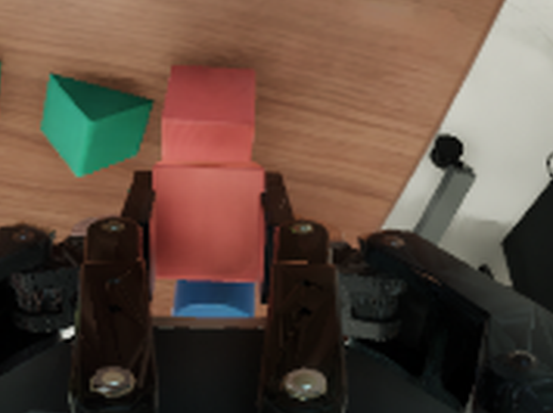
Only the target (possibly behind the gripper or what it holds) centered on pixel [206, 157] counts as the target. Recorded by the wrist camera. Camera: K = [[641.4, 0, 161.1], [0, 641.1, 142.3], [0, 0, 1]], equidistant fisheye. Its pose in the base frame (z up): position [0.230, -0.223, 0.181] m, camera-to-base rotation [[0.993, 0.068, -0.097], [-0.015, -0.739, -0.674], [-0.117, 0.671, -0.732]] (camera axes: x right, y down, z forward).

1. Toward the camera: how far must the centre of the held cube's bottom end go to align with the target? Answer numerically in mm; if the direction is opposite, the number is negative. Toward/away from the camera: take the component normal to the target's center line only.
-0.4

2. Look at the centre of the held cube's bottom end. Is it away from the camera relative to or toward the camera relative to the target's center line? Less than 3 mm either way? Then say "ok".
ok

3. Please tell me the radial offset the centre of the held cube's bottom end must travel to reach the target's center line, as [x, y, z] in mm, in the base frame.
[-1.9, -0.3, 0.0]

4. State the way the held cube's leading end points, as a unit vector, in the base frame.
[-0.04, -0.65, -0.76]

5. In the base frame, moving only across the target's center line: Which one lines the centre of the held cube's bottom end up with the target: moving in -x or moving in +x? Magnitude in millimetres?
-x, 1.9 mm

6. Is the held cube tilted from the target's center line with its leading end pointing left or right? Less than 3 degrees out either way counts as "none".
none

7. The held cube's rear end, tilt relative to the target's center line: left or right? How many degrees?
Right, 1.1 degrees

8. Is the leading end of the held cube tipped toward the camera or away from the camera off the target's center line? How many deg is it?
Away, 40.7 degrees
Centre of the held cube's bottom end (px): x=207, y=210
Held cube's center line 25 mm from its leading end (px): x=208, y=223
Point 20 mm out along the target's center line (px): x=201, y=202
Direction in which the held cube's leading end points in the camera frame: [0.06, -0.03, 1.00]
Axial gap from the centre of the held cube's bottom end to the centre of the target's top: 23.2 mm
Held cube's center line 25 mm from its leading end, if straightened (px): x=200, y=278
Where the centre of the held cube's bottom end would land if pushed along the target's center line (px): x=212, y=156
